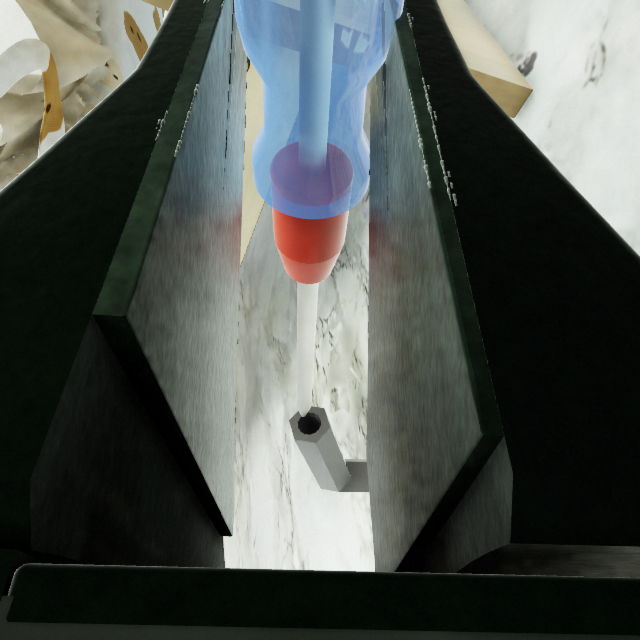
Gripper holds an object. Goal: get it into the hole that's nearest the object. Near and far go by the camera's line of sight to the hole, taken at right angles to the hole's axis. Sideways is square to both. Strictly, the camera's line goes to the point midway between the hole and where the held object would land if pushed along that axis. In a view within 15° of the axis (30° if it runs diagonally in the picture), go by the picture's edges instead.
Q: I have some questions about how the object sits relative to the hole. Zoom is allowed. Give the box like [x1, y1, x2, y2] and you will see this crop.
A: [250, 370, 350, 470]
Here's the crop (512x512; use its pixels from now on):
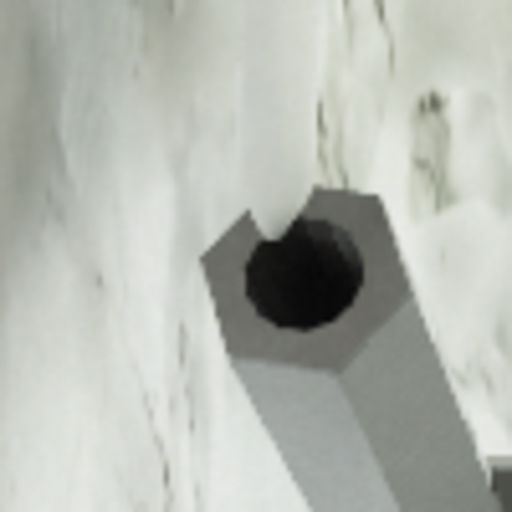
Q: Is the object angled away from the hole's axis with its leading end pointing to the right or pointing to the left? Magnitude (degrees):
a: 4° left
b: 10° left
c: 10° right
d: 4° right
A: b
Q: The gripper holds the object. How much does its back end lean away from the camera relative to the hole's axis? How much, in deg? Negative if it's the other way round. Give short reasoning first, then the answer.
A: Leading end at (273, 230)
30 mm back along its center line: (280, 25)
If it were straight, that would be at (165, 2)
The difference has a component of 63.4 px nearer to the camera
At about 15.03 px/mm, that's 63.4 / 15.03 = 4.2 mm
Its back end leans asin(4.2 / 30) = 8° that way, so its leading end points further from the camera
=> -8
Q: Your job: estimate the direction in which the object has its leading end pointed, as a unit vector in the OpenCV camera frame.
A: [-0.04, 0.52, 0.85]
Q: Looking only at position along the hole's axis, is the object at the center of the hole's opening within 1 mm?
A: No
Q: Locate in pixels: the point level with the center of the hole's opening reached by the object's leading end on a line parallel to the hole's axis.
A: (295, 278)
